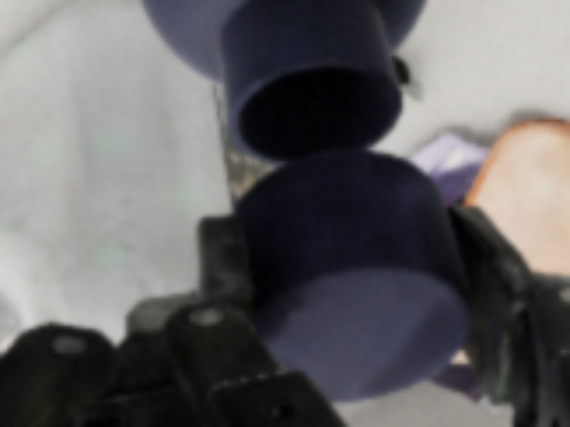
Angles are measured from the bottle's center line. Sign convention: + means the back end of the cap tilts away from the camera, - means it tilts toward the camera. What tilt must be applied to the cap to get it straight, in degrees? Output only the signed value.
+11.6
